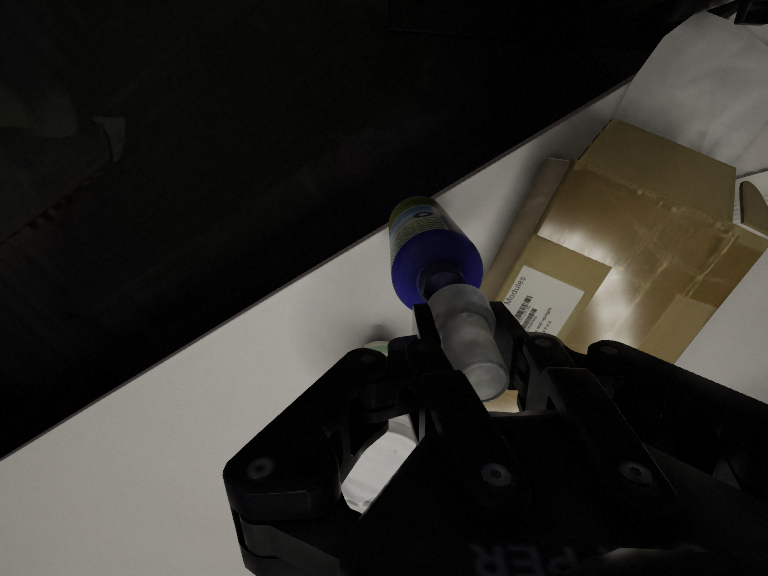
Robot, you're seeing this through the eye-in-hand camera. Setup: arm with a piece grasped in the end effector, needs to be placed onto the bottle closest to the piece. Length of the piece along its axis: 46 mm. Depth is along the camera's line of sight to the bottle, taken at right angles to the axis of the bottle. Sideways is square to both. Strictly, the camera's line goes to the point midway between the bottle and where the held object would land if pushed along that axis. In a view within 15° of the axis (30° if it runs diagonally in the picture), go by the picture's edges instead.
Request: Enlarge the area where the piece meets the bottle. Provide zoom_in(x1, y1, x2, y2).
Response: zoom_in(380, 230, 580, 430)
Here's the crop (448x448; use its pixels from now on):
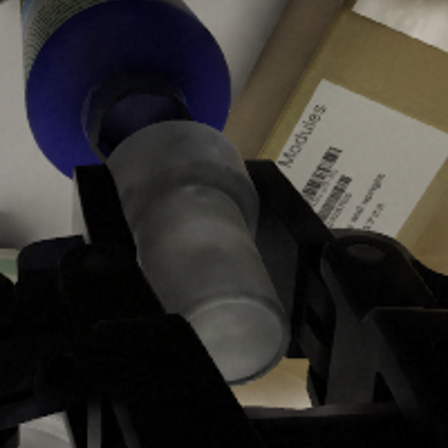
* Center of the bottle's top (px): x=142, y=135
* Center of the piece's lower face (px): x=171, y=183
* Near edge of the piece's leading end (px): x=146, y=125
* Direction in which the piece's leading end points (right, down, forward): [-0.02, -0.48, 0.88]
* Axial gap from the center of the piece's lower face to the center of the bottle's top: 21.0 mm
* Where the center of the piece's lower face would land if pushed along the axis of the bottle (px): x=153, y=142

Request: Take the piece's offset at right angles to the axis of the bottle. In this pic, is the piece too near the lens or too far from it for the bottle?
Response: Too far

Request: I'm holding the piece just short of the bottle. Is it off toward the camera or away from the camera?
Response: It's off away from the camera.

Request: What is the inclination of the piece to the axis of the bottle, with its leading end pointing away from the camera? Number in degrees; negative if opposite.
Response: -6

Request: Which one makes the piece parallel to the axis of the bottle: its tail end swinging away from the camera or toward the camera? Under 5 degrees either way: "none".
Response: Toward
